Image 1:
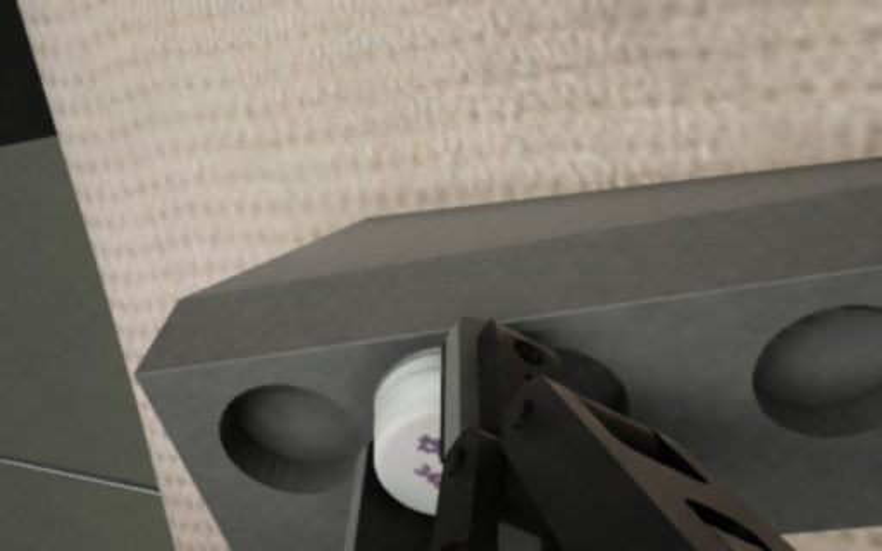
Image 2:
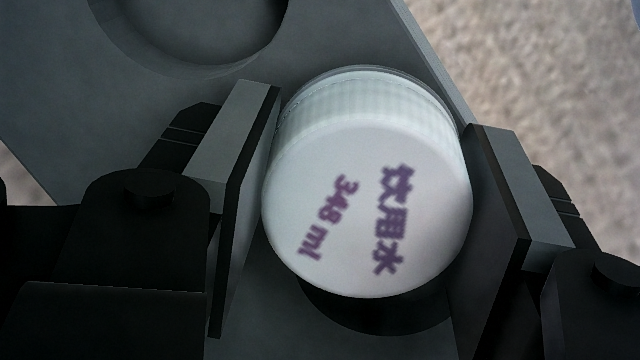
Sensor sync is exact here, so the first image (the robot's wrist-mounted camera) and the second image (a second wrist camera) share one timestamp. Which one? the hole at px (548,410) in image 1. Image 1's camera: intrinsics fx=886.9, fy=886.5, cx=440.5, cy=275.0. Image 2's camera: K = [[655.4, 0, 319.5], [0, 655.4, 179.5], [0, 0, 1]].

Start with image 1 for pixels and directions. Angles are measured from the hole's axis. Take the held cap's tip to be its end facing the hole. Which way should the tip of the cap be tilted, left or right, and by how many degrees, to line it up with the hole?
Right, 5 degrees
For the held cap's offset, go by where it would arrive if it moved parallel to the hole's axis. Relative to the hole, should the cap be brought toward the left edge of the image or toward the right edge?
It should be brought toward the right edge.
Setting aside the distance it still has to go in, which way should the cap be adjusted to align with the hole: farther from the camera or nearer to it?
Farther
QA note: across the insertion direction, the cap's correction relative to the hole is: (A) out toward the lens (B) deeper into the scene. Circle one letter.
B
